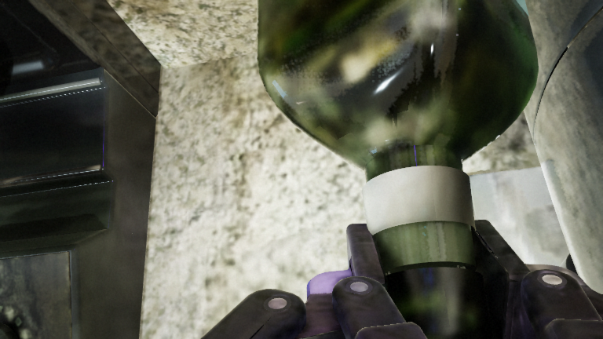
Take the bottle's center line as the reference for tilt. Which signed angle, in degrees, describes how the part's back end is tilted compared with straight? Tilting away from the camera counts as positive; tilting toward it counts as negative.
-4°

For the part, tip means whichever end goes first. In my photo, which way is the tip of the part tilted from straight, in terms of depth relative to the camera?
Away from the camera

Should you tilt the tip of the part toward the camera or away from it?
toward
